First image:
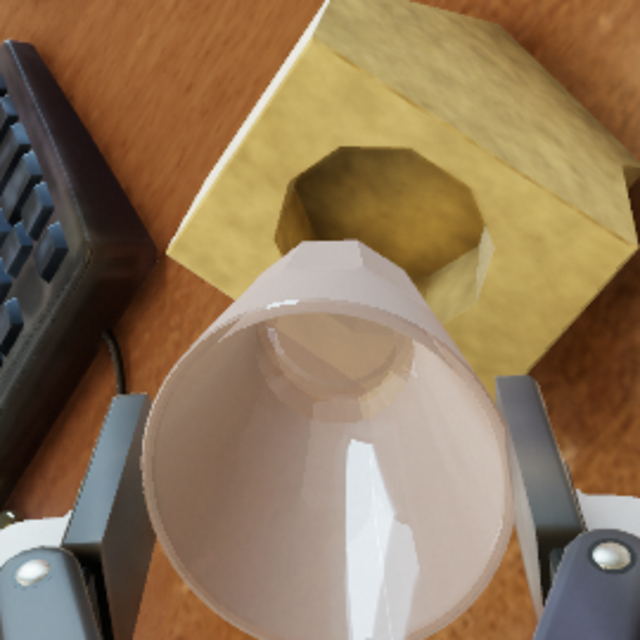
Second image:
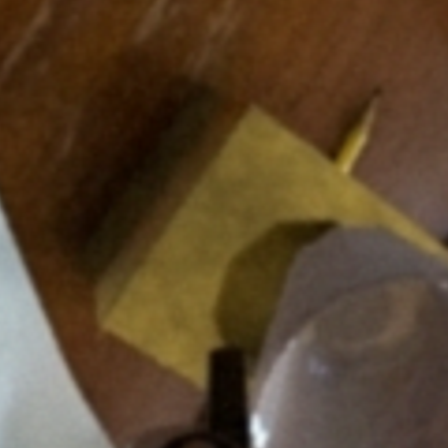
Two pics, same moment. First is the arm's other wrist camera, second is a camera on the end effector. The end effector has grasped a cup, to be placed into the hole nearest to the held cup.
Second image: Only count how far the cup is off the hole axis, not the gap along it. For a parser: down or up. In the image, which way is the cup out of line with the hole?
up
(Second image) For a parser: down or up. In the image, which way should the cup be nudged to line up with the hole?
down
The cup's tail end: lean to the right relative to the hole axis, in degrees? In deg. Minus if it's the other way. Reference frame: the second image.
-8
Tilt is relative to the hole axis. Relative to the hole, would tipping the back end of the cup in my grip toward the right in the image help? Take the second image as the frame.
Yes
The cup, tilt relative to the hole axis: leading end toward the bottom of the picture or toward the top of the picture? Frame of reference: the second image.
Up
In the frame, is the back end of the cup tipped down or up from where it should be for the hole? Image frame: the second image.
down
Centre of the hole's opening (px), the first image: [381, 243]
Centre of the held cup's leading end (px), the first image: [335, 318]
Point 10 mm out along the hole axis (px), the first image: [375, 268]
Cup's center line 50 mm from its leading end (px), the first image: [327, 456]
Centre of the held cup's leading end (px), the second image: [356, 292]
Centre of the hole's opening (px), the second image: [305, 309]
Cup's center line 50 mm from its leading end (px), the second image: [399, 403]
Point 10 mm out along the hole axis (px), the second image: [316, 320]
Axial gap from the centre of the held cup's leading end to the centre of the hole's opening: 16.1 mm
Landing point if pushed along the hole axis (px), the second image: [337, 275]
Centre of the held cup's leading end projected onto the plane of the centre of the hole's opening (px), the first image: [347, 275]
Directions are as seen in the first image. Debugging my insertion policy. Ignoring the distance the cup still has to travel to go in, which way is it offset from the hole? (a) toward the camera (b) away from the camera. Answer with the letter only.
b
